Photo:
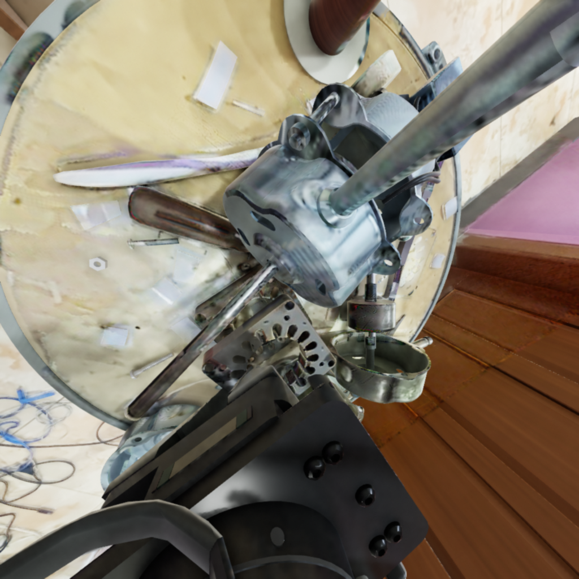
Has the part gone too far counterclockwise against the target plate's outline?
Yes
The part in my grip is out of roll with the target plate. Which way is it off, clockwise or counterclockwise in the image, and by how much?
Counterclockwise, by 3°.
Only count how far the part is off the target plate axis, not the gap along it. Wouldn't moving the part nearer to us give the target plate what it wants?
Yes
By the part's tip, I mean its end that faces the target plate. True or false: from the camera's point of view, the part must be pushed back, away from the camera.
False
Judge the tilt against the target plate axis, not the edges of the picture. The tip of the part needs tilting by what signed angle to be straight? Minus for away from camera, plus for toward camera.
+4°
